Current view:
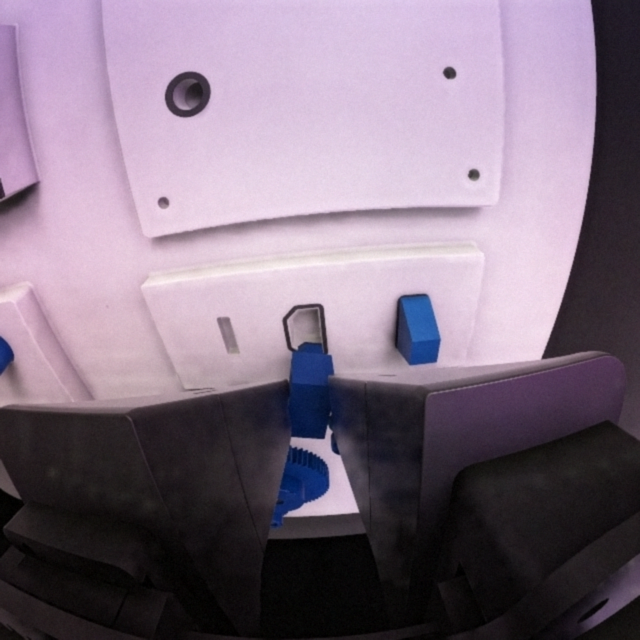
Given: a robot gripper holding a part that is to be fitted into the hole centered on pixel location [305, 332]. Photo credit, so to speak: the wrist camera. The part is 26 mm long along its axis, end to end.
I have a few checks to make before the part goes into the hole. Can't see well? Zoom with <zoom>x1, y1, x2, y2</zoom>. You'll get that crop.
<zoom>160, 270, 380, 490</zoom>
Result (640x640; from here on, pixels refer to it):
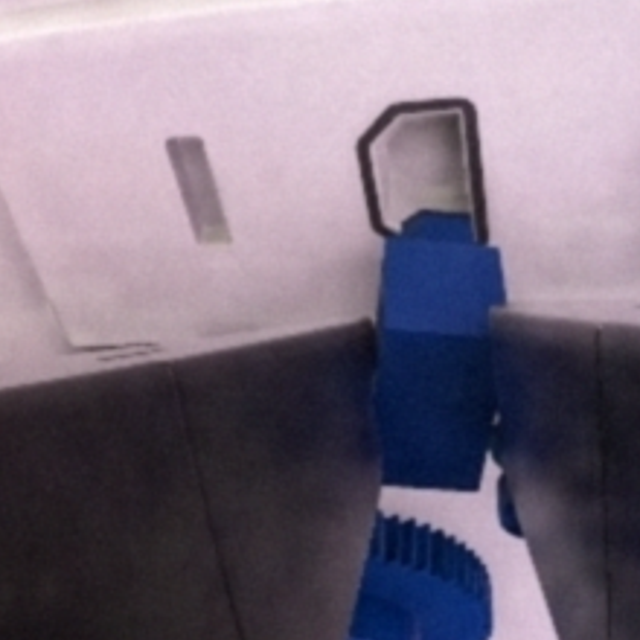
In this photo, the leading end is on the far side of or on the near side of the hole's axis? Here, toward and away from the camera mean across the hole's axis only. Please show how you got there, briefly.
Leading end at (428, 269), hole at (422, 182)
Gap along the axis ≈ 4.3 mm
Pushed straight in, it lands at (428, 246)
Its miss has a component of 63.9 px to the far side
Scale that way ≈ 6.46 px/mm
Offset = 63.9 / 6.46 = 9.9 mm
Final answer: far side
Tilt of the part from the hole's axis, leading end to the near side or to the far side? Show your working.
If it were straight, the part would be seen about 42° from end-on
It's seen about 34° from end-on
Its back end leans 42 - 34 = 8° to the near side, so its leading end points to the far side
Final answer: far side
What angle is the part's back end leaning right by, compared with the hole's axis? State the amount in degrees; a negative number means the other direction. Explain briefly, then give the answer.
Leading end at (428, 269)
20 mm back along its center line: (432, 377)
If it were straight, that would be at (429, 396)
The difference has a component of 2.8 px right
At about 9.63 px/mm, that's 2.8 / 9.63 = 0.3 mm
Its back end leans asin(0.3 / 20) = 1° that way, so its leading end points left
Final answer: 1
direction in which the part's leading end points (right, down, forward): [-0.05, -0.45, 0.89]
